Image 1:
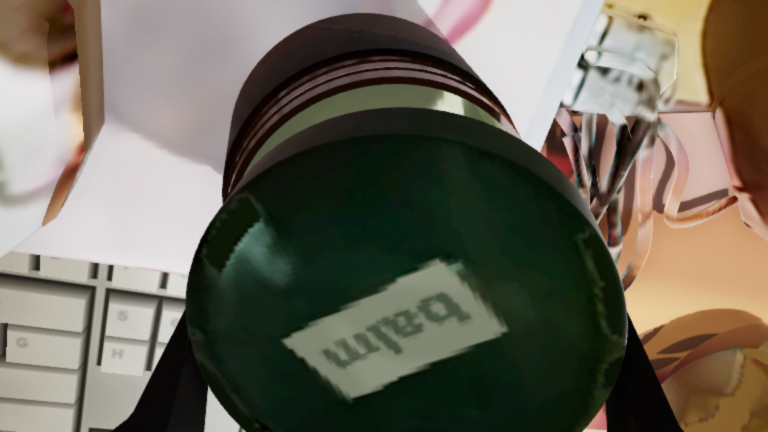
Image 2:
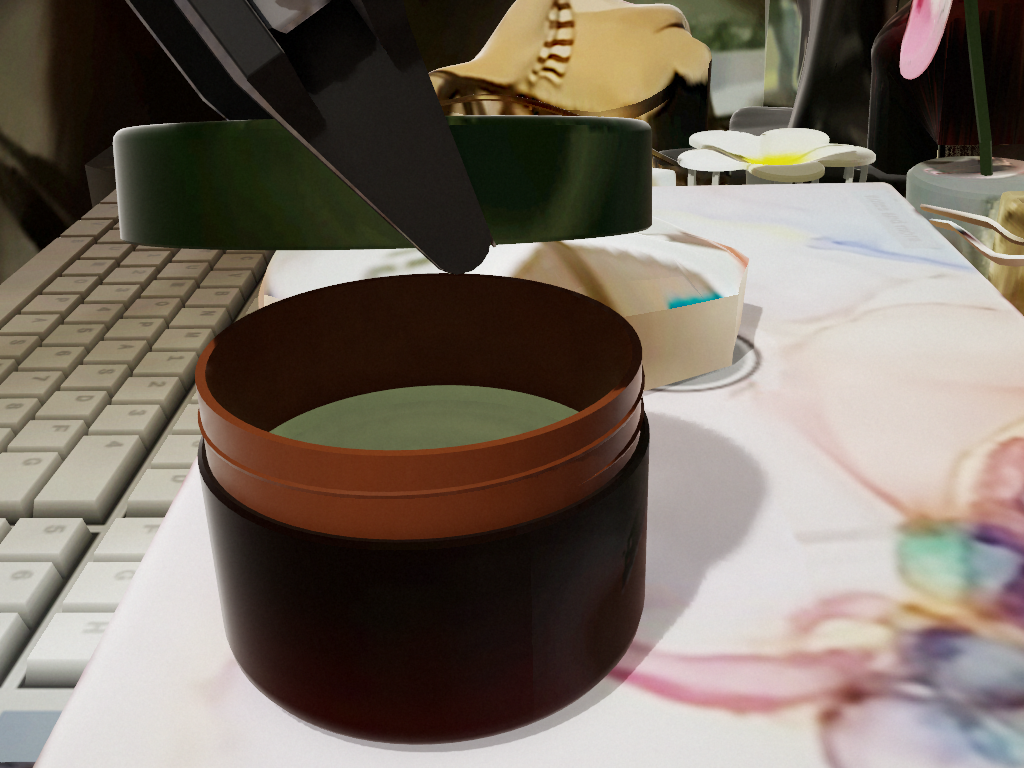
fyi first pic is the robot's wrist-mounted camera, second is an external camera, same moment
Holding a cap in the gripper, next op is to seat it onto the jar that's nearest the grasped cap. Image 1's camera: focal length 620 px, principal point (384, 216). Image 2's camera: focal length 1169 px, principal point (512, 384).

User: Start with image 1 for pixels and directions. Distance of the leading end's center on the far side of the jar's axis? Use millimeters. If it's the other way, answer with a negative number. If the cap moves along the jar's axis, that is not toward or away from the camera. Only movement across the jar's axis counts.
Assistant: 3.4
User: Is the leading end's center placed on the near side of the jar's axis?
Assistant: no
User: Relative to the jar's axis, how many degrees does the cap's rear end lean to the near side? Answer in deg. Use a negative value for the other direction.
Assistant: 8
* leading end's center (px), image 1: (404, 297)
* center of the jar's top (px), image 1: (387, 229)
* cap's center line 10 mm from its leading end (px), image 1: (401, 327)
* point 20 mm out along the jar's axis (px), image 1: (402, 281)
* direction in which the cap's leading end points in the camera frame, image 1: [0.09, -0.45, 0.89]
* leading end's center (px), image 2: (392, 230)
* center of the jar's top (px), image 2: (420, 348)
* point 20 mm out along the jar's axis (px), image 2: (413, 233)
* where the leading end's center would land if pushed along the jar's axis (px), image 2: (400, 352)
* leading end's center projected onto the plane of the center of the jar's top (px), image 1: (388, 241)
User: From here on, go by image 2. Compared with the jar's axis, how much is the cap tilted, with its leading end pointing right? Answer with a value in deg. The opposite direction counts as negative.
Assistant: -2
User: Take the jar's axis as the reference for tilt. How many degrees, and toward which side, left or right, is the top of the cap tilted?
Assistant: 2 degrees, right
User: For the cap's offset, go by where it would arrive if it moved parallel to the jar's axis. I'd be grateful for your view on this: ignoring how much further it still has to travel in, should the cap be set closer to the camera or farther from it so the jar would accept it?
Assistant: farther
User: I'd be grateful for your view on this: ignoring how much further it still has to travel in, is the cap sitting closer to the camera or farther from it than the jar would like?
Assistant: closer
